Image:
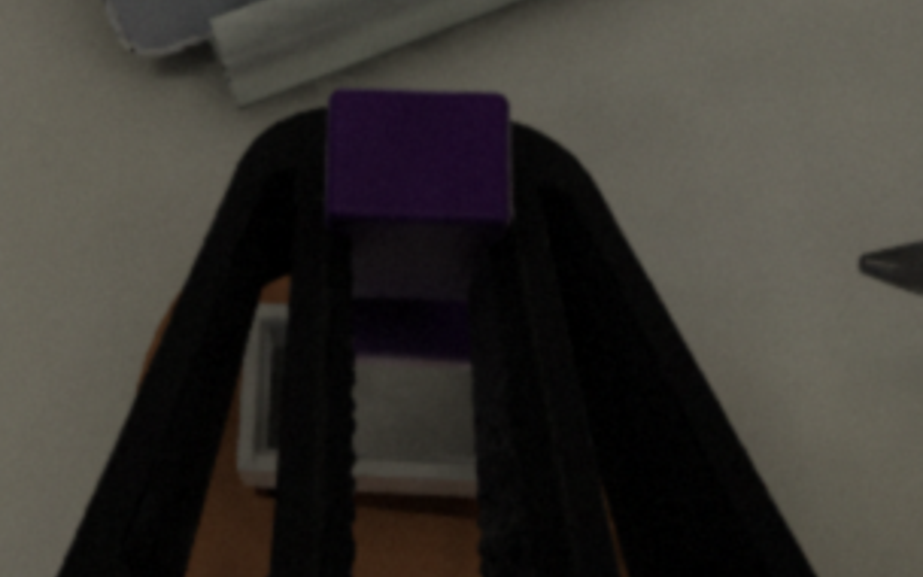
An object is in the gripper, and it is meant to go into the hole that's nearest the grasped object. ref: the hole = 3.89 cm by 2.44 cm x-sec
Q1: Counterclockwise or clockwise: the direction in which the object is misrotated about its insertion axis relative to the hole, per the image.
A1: counterclockwise
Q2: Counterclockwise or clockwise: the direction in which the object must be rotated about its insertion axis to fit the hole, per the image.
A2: clockwise
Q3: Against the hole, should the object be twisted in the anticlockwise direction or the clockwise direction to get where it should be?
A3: clockwise
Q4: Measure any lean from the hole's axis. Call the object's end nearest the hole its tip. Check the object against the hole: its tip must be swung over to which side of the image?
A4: Right
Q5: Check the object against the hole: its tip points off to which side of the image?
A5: Left
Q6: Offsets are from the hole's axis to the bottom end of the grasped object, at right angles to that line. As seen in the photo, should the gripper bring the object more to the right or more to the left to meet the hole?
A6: It should bring it more to the right.
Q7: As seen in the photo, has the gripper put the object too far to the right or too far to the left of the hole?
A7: It has put it too far to the left.
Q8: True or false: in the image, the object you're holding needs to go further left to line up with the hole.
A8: False
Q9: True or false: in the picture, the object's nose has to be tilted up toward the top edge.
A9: False
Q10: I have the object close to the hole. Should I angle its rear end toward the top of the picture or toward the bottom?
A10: Top
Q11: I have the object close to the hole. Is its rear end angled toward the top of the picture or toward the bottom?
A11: Bottom
